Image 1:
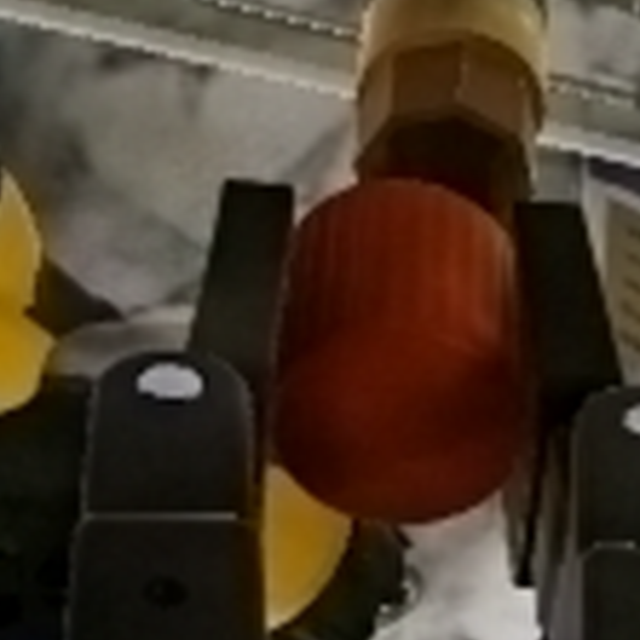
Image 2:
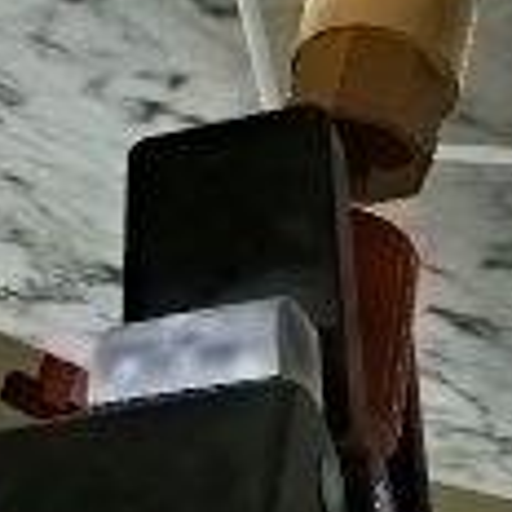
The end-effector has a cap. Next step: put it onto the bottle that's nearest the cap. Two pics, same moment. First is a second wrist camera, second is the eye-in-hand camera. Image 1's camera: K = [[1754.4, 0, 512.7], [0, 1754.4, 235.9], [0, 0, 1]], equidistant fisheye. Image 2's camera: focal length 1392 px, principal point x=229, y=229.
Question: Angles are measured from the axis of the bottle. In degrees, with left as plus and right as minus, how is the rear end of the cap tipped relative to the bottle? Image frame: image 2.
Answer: -8°
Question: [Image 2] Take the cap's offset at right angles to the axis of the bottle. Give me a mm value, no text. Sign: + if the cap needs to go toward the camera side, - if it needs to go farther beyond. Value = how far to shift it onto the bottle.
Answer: -3.0
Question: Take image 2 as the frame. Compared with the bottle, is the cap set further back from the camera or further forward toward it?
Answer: Further forward
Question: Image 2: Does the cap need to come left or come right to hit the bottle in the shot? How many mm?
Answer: Right, 1.8 mm
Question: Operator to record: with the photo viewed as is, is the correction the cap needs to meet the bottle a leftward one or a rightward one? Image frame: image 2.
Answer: Rightward
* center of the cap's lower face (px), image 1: x=401, y=283
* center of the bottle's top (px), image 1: x=444, y=178
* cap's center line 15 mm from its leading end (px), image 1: x=397, y=375
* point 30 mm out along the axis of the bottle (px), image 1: x=432, y=383
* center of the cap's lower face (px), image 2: x=312, y=262
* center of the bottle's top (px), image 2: x=352, y=159
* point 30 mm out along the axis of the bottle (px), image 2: x=300, y=391
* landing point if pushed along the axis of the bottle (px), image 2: x=339, y=141
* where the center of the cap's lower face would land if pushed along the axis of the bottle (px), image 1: x=410, y=178
